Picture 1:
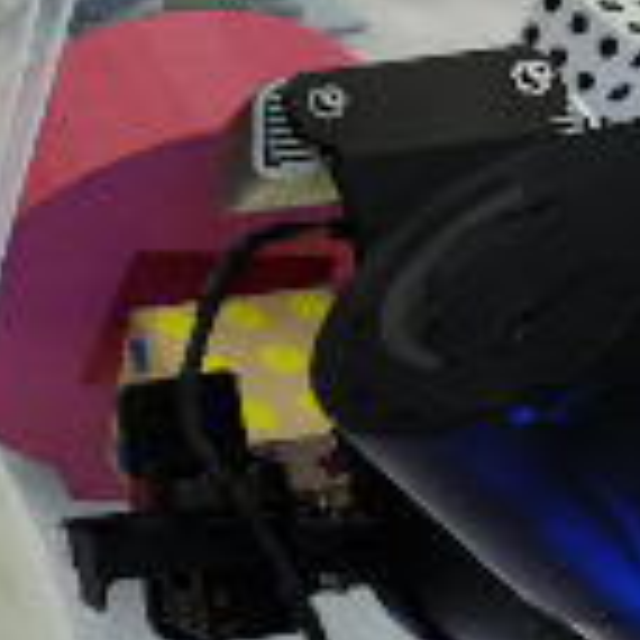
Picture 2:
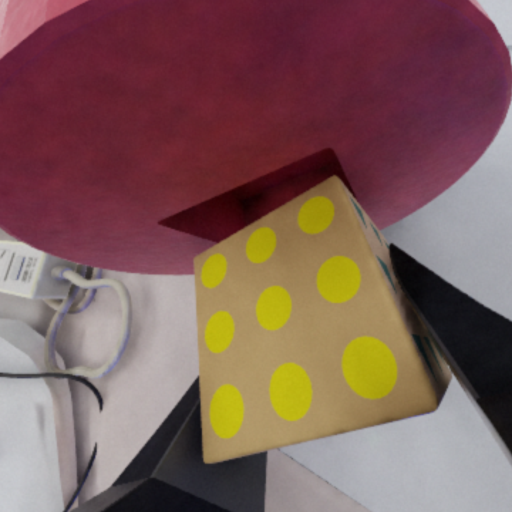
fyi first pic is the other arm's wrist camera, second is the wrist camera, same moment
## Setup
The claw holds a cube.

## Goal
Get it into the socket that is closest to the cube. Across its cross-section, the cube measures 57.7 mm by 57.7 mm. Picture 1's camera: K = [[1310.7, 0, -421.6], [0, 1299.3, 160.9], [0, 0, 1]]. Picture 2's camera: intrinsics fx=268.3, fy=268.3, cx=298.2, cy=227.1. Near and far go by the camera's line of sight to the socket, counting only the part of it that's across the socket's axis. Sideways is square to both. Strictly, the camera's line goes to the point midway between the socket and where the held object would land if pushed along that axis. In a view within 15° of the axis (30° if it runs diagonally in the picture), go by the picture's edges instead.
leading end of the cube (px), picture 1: (211, 374)
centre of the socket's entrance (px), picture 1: (202, 324)
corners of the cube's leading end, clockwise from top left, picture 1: (128, 308), (324, 284), (287, 434), (105, 458)
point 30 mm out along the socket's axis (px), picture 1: (241, 402)
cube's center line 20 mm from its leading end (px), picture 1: (246, 418)
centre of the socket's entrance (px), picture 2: (278, 217)
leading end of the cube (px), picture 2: (300, 245)
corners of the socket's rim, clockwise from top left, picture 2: (154, 223), (331, 145), (363, 213), (251, 253)
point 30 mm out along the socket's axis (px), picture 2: (295, 296)
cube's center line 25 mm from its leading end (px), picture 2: (318, 306)
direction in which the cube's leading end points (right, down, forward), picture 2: [-0.24, -0.82, 0.52]
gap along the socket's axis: 10 mm
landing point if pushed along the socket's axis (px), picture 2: (294, 222)
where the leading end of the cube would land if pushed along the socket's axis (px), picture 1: (199, 349)
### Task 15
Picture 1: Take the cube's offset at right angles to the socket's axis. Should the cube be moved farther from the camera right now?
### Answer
No
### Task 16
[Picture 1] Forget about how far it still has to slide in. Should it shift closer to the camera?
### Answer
Yes
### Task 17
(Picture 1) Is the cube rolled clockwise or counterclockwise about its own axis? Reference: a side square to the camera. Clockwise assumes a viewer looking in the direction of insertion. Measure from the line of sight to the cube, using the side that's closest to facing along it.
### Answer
clockwise
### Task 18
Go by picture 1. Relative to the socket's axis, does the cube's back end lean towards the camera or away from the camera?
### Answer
towards
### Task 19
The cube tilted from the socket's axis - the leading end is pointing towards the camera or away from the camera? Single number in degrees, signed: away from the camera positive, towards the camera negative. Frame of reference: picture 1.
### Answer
6
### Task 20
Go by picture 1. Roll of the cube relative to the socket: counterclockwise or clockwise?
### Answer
counterclockwise
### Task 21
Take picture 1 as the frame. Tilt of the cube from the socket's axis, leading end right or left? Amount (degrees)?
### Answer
10° left
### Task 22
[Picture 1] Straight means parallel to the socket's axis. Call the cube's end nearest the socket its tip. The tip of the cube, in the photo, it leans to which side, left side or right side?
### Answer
left
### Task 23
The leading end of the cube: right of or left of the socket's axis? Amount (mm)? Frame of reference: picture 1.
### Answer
4 mm left
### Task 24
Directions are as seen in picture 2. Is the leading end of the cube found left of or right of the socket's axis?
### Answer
right
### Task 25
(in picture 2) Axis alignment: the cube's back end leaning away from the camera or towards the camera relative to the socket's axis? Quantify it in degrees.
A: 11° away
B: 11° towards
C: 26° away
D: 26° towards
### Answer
B
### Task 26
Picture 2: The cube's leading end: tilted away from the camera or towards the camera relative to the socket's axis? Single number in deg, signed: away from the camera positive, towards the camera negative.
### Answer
11
